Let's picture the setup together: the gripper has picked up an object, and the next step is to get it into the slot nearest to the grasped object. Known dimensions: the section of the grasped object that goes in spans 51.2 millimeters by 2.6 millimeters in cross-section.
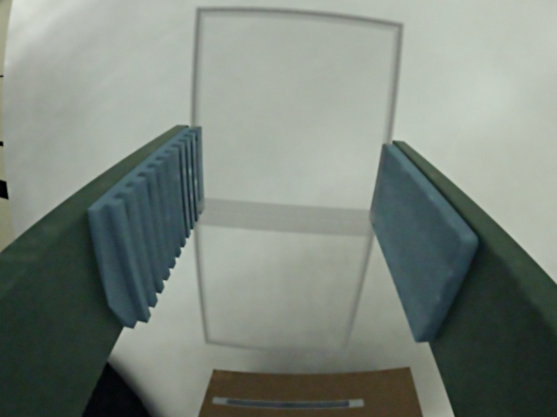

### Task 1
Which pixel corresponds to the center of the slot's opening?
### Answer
[286, 405]
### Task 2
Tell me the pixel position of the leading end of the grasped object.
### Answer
[275, 351]
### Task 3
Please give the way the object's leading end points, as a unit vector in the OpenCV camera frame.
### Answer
[-0.07, 0.95, 0.30]
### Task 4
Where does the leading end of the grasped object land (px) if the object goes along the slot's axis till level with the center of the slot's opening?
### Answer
[282, 399]
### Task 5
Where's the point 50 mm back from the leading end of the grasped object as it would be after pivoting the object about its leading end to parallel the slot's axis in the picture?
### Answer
[258, 229]
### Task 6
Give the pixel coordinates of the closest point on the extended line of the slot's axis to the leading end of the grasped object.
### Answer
[279, 357]
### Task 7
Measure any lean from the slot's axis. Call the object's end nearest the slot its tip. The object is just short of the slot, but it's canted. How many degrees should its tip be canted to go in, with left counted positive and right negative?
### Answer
-7.8°
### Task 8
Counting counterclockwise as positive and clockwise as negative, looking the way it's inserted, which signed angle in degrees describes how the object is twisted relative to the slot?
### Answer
2.3°
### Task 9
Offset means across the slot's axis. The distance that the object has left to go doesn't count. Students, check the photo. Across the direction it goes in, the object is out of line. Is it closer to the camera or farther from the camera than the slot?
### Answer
Farther
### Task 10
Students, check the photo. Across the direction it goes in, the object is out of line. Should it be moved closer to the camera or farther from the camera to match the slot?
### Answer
Closer
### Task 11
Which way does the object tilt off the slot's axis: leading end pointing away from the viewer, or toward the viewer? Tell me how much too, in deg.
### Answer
away, 1.4 deg
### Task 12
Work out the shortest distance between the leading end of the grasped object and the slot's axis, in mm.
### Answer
3.3 mm
